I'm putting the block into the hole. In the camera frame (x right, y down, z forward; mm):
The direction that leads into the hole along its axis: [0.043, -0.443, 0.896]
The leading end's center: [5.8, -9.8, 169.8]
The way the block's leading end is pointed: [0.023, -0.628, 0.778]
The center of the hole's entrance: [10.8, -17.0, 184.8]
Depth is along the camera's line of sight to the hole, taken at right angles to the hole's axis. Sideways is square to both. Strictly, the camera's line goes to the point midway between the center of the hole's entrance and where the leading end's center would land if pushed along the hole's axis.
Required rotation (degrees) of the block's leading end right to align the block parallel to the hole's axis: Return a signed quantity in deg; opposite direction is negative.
1
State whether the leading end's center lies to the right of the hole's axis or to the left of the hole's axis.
Left
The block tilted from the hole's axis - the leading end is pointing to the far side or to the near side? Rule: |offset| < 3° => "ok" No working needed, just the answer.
Near side
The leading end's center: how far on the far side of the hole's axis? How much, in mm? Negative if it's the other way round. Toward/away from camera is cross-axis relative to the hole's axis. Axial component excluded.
0
